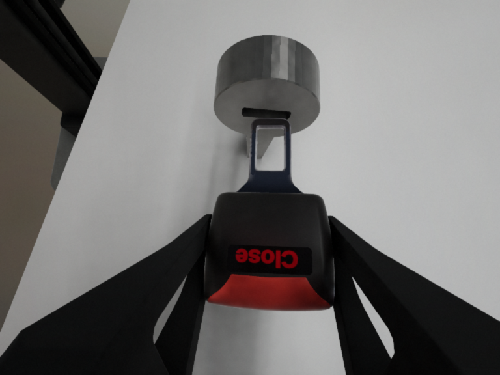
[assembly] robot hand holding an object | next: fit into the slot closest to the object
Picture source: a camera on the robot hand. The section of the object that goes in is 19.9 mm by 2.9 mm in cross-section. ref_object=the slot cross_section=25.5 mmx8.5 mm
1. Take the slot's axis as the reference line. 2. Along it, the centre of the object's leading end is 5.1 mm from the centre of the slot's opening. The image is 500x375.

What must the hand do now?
Swing the object's rear end 3° to the far side, pivoting on its leading end. Turn it 8° clockwise, as seen from its rear end. Move the object 2.6 mm left and 3.5 mm to the far side. Then guide it straight in.

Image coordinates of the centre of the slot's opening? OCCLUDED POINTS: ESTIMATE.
(266, 114)

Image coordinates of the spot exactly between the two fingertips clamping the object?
(268, 225)

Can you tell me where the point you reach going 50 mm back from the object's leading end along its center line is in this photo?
(269, 217)

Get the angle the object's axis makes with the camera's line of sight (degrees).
57°

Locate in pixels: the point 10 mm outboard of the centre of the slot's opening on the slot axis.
(265, 131)

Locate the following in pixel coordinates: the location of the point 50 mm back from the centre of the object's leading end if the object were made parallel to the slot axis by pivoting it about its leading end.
(267, 217)

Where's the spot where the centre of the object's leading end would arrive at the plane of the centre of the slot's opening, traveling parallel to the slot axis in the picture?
(271, 110)
